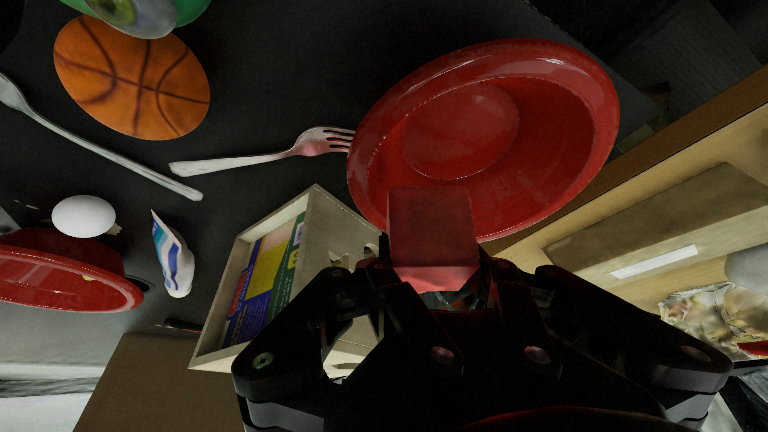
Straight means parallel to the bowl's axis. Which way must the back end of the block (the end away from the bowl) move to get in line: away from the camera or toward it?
Toward it

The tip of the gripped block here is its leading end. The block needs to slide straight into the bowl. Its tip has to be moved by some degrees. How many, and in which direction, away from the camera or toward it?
6 degrees, away from the camera.

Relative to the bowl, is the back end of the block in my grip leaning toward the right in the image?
No

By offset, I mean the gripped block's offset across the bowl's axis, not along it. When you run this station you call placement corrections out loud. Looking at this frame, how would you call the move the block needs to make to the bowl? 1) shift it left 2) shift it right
2

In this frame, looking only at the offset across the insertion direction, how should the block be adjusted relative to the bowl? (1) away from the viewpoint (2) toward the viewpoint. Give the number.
1

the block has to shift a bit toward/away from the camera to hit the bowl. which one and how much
away, 14 mm
